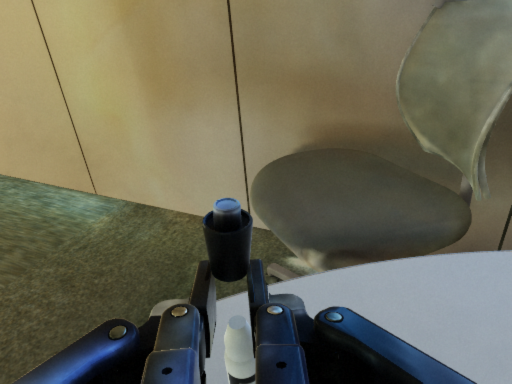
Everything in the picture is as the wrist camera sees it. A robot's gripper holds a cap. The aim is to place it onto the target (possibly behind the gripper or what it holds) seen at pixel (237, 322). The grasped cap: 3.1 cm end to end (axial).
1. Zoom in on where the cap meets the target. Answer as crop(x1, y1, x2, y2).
crop(100, 170, 310, 380)
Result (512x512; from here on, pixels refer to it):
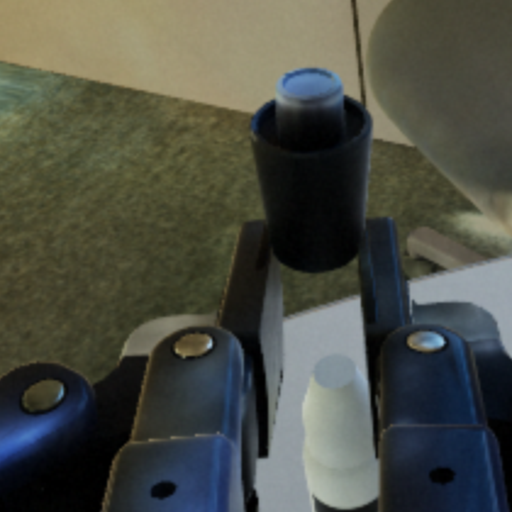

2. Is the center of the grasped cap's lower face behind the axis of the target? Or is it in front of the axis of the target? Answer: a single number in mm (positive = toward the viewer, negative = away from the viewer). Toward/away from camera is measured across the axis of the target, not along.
+2

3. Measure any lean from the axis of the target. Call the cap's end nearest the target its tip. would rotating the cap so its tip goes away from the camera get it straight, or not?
yes

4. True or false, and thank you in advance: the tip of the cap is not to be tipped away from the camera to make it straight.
False

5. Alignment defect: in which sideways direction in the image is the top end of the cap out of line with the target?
Right
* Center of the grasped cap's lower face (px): [317, 242]
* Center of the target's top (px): [334, 371]
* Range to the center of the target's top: 18.3 cm
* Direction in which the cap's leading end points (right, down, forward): [0.01, 0.88, 0.47]
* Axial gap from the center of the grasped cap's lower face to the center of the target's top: 33 mm
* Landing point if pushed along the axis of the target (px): [337, 379]
